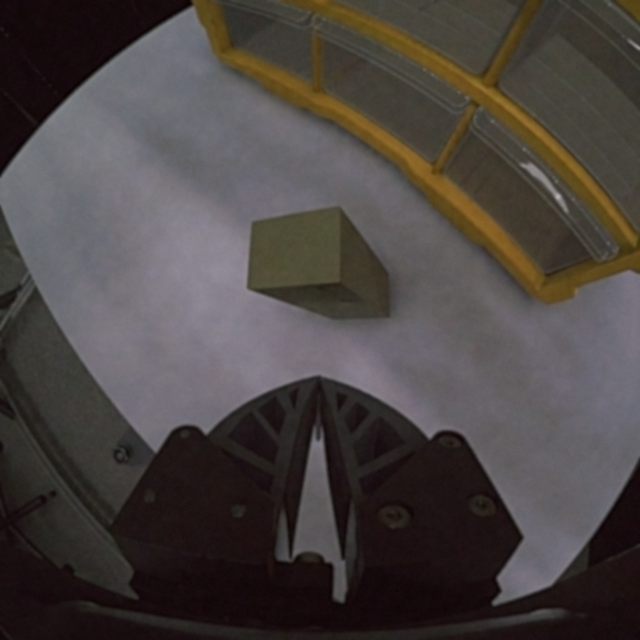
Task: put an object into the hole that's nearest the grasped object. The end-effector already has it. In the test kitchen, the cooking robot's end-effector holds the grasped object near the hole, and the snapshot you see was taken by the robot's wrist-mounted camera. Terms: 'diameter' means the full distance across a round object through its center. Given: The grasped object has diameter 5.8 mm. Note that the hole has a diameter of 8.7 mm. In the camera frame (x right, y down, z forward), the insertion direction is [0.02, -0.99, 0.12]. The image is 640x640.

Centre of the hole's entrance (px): (327, 288)
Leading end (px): (319, 378)
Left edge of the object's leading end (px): (311, 378)
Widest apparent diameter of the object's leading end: 15 px
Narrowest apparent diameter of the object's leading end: 1 px
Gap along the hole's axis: 0.0349 m
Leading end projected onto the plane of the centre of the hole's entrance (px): (321, 287)
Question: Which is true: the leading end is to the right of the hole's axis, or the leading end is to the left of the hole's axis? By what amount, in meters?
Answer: Left, 0.0026 m
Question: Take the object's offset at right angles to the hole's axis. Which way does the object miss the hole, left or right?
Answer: left
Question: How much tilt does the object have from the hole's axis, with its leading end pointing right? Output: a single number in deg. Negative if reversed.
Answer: 0
